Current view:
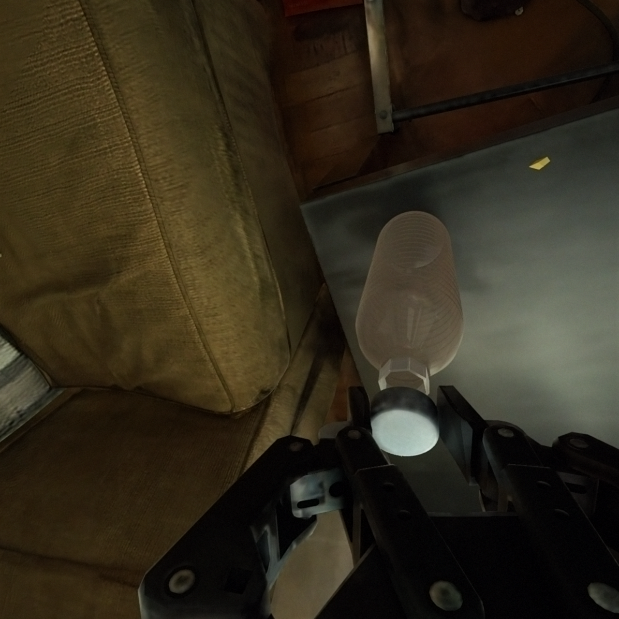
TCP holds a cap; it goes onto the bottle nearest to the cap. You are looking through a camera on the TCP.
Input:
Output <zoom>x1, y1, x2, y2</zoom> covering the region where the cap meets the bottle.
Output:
<zoom>330, 320, 470, 460</zoom>
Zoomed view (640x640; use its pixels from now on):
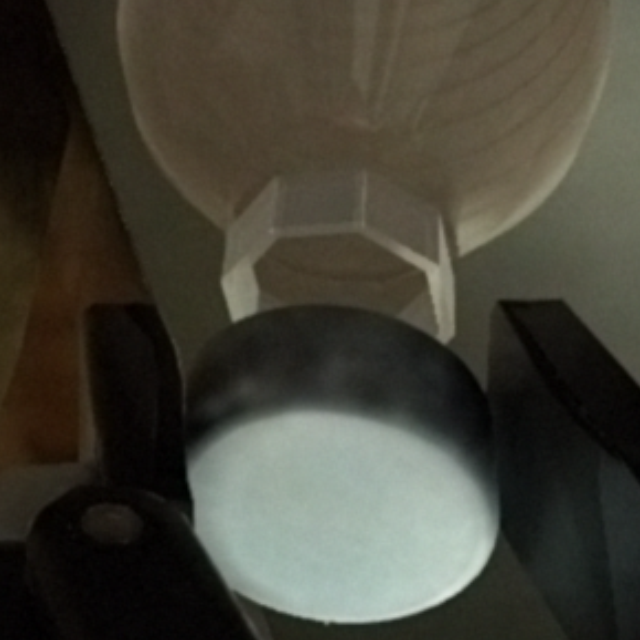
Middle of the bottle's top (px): [336, 308]
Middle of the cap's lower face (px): [330, 417]
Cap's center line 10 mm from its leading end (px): [327, 496]
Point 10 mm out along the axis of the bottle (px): [333, 375]
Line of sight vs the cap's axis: 46 degrees
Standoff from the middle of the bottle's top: 17.6 mm
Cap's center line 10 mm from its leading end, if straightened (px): [326, 496]
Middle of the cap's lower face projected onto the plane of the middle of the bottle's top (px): [336, 295]

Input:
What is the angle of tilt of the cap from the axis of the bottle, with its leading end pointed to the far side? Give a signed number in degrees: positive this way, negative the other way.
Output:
0

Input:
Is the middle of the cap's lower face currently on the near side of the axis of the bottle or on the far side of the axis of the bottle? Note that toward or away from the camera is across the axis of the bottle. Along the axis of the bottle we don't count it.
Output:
Near side

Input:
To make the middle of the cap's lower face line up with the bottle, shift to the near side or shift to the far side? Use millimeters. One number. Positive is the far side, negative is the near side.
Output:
+1.9
